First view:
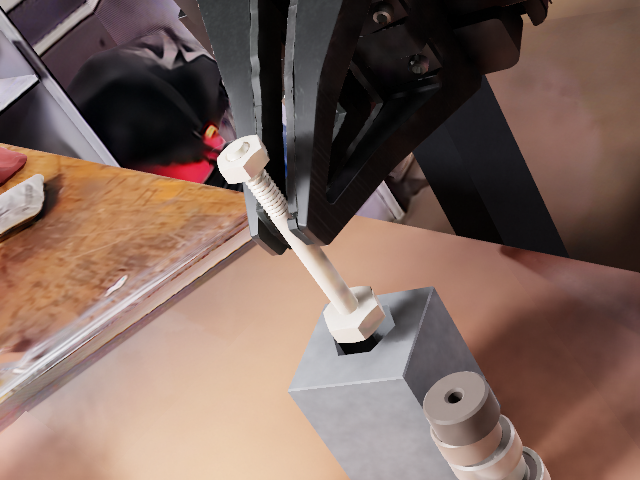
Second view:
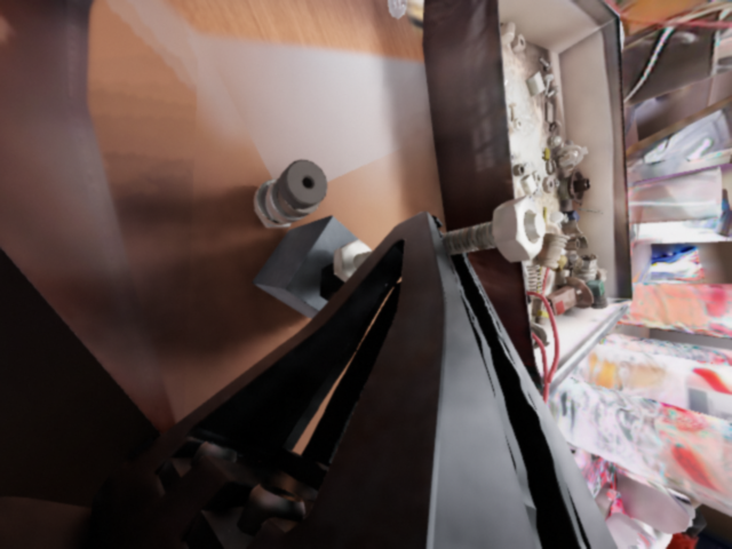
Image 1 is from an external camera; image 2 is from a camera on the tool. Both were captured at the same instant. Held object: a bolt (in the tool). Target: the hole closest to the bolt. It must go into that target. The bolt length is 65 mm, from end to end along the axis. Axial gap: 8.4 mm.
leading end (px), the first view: (359, 321)
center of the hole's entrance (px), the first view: (363, 330)
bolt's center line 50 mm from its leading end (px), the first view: (267, 193)
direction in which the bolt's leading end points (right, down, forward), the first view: [0.47, 0.67, 0.57]
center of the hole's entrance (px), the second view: (341, 283)
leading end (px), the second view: (350, 263)
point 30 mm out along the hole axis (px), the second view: (387, 287)
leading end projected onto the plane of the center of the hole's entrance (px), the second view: (339, 264)
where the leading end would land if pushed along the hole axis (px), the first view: (372, 342)

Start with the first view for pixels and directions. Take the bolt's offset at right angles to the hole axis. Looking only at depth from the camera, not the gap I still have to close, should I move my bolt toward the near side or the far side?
Toward the far side.

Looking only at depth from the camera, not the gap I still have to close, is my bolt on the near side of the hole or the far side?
It's on the near side.

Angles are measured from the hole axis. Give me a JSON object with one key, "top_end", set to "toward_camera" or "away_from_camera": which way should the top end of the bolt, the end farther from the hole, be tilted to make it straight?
{"top_end": "away_from_camera"}

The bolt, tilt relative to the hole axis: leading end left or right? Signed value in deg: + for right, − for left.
+2.6
